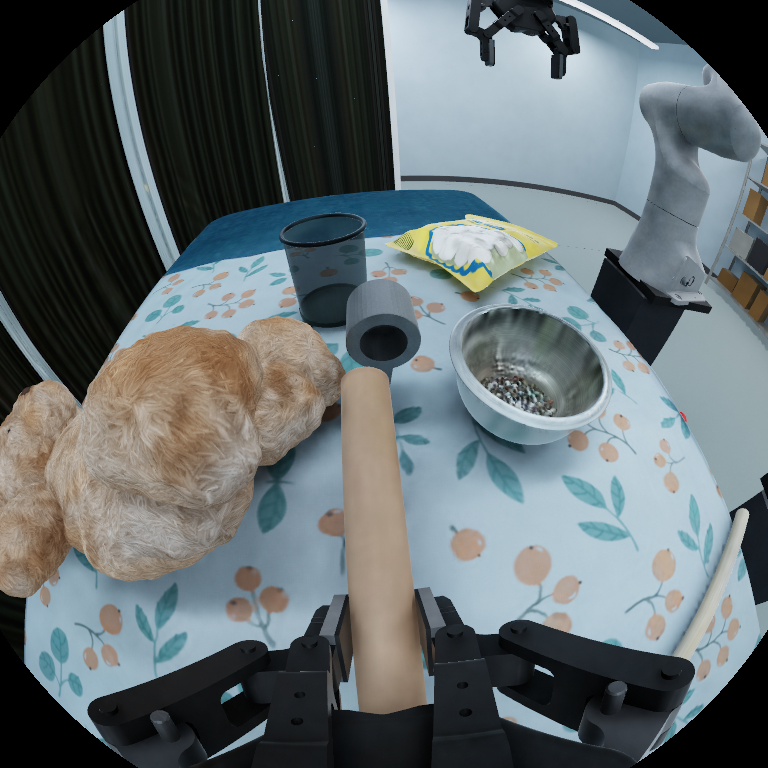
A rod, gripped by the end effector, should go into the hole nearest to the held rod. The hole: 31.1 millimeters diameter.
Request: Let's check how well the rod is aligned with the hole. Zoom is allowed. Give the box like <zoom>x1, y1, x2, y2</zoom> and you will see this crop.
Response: <zoom>250, 270, 520, 540</zoom>
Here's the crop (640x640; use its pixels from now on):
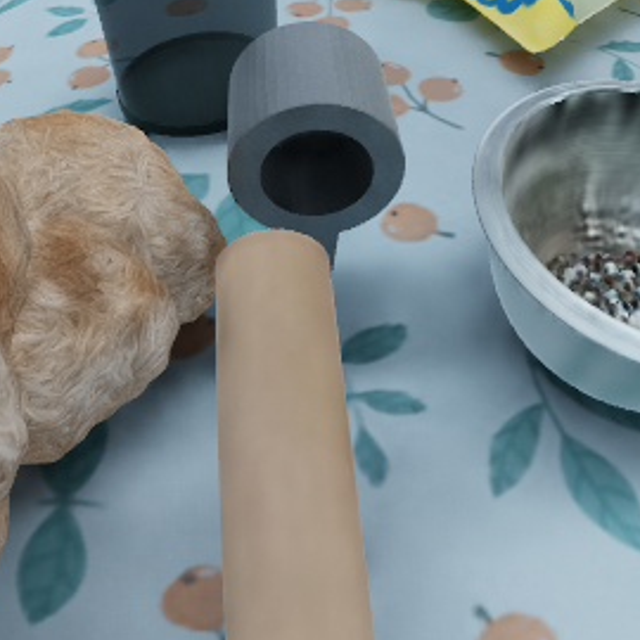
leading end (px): [272, 263]
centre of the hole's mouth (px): [316, 175]
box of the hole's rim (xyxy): [259, 130, 373, 215]
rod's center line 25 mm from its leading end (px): [278, 353]
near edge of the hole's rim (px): [314, 130]
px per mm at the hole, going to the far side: 2.7
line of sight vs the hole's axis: 42°
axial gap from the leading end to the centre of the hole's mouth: 33 mm
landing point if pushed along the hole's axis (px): [268, 173]
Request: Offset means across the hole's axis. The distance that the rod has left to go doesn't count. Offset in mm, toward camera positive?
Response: 2 mm
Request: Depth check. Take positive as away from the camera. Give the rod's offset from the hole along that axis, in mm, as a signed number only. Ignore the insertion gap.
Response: -2
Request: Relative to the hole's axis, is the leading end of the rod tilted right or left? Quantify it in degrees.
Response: left, 1°
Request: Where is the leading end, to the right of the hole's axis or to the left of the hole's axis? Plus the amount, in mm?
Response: left, 13 mm
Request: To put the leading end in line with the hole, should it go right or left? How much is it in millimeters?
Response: right, 13 mm
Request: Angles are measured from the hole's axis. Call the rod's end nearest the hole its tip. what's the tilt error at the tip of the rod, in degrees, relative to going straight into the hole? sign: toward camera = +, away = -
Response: +3°
